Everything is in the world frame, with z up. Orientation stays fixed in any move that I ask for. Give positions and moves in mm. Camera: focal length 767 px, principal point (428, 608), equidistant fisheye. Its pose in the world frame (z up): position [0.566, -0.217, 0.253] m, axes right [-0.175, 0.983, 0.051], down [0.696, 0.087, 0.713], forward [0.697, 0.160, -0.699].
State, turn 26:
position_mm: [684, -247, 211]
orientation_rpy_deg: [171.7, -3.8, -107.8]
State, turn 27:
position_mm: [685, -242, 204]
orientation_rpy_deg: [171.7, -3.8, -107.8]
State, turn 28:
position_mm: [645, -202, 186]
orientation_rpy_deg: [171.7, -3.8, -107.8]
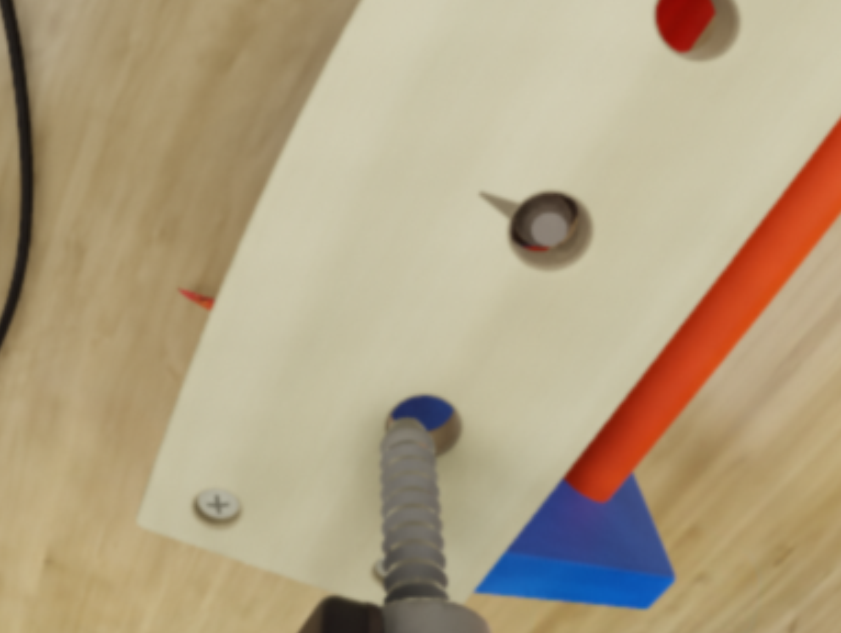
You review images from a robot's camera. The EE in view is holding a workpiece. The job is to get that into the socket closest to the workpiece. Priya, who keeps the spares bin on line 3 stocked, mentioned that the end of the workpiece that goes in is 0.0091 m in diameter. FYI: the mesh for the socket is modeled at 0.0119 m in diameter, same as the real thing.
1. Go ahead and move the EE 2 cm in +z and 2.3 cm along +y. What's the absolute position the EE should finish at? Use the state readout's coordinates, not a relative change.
[645, -179, 206]
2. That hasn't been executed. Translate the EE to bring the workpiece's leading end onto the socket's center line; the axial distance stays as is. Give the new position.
[646, -199, 186]
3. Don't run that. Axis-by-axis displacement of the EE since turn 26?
[-39, 45, -25]
